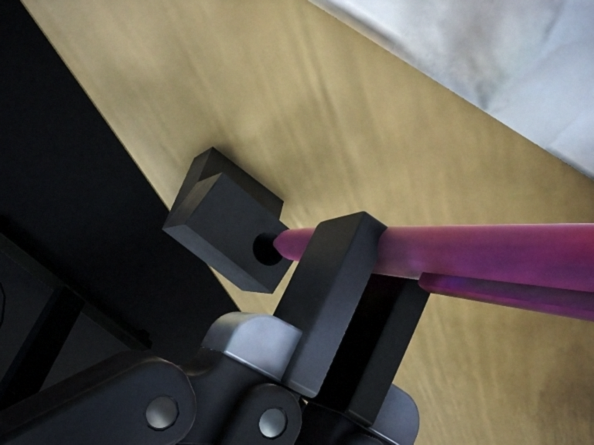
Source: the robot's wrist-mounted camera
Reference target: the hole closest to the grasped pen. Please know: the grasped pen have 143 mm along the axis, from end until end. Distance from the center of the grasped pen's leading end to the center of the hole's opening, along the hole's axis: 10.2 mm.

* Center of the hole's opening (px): (268, 248)
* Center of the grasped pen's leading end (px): (277, 243)
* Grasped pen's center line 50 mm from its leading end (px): (345, 248)
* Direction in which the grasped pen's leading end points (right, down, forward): [-0.37, 0.01, 0.93]
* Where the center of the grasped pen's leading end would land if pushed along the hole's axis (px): (263, 244)
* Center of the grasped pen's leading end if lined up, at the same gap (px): (281, 248)
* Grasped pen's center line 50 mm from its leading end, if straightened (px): (365, 237)
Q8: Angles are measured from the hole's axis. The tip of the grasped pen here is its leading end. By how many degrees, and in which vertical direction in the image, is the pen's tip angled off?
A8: 3° up
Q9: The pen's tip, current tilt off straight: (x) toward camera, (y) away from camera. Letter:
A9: y
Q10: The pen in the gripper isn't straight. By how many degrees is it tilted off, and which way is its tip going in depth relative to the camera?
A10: 7°, tip away from the camera
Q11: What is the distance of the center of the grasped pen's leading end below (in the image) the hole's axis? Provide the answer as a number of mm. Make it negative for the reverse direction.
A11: -2
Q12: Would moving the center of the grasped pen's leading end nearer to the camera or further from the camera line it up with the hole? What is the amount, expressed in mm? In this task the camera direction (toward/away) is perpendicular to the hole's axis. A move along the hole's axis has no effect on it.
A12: Further, 2 mm
